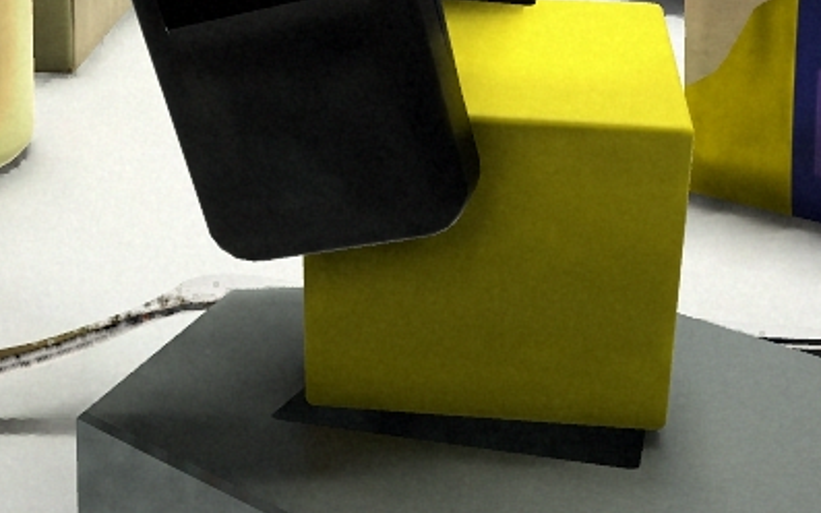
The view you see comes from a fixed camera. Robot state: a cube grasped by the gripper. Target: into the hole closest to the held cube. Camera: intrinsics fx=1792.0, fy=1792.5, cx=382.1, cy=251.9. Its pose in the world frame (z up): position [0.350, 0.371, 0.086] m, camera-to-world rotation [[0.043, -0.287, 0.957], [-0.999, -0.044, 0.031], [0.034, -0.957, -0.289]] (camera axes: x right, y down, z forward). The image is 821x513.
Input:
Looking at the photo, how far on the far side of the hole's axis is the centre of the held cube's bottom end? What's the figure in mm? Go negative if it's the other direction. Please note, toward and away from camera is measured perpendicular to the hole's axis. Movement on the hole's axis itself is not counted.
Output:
2.9
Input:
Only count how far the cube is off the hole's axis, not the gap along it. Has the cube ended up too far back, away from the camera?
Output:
Yes
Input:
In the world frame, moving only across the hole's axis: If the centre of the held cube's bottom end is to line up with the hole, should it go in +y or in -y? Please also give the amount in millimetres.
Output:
+y, 0.7 mm
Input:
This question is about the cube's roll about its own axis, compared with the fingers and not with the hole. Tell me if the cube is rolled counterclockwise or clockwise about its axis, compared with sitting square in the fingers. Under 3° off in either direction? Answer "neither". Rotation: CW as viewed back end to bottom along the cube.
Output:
counterclockwise
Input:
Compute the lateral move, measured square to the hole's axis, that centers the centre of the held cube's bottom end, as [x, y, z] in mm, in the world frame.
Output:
[-2.9, 0.7, 0.0]
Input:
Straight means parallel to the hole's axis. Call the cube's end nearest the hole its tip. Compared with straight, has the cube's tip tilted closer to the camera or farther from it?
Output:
Farther from the camera.
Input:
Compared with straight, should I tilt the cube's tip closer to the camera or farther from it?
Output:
Closer to the camera.
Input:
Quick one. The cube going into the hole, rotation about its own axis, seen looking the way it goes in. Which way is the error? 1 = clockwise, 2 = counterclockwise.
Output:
2
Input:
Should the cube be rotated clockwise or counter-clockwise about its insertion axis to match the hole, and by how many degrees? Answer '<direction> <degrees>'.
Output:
clockwise 9.0
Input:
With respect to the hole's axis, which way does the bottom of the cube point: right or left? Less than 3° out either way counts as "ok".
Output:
ok
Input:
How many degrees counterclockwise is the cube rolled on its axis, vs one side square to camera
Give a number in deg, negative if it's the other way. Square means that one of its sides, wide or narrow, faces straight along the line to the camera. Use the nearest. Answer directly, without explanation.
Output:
-2.7
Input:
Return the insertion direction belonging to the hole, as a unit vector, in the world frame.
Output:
[0.00, 0.00, -1.00]
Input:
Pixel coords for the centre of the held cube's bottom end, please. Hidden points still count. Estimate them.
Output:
(494, 338)
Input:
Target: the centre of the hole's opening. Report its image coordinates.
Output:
(485, 386)
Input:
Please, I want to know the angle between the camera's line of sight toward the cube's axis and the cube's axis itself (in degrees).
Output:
58.5°
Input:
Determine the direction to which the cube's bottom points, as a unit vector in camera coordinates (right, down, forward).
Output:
[0.00, 0.88, 0.48]
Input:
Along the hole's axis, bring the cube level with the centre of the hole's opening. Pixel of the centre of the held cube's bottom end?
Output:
(491, 375)
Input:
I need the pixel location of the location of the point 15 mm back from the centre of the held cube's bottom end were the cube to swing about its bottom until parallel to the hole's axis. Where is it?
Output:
(502, 182)
